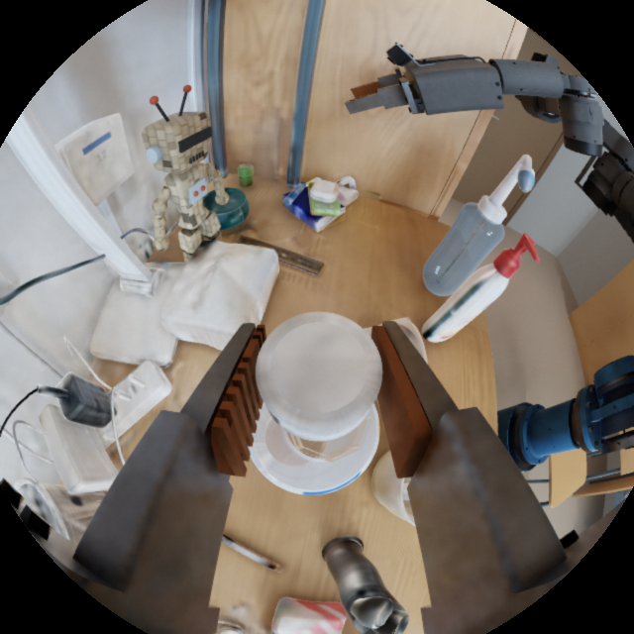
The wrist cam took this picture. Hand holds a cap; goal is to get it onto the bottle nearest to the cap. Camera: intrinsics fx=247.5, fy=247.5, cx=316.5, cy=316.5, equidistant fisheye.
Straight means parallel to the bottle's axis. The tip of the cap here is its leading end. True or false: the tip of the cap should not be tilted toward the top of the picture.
False
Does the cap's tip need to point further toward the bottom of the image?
No
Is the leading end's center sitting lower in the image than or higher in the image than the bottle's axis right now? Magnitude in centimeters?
0.9 cm higher
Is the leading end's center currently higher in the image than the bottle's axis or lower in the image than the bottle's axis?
higher
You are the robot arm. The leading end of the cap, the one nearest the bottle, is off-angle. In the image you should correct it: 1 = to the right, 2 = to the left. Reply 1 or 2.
2
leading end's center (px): (318, 385)
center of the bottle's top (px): (330, 419)
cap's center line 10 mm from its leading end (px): (319, 374)
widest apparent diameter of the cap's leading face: 110 px
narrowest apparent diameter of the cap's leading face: 104 px
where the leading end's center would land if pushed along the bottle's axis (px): (316, 388)
